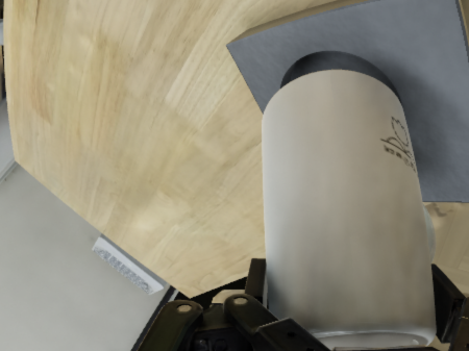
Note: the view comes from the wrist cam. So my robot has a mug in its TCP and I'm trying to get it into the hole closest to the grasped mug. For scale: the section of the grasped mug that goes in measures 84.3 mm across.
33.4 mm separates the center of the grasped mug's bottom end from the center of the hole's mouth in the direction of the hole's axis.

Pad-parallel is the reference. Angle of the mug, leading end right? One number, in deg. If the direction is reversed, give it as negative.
-1

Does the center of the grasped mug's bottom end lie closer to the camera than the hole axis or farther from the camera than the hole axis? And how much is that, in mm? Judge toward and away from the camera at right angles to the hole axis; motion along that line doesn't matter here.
closer, 10.6 mm

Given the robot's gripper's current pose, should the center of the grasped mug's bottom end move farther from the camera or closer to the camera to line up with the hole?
farther

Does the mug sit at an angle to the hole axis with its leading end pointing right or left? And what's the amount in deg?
left, 24°
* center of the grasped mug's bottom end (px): (333, 127)
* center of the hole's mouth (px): (338, 110)
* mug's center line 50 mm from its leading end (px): (341, 194)
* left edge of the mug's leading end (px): (263, 110)
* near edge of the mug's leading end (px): (364, 72)
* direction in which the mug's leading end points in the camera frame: [0.00, -0.89, 0.45]
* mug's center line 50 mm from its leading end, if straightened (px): (303, 181)
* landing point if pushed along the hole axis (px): (348, 100)
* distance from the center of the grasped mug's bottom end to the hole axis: 10.9 mm
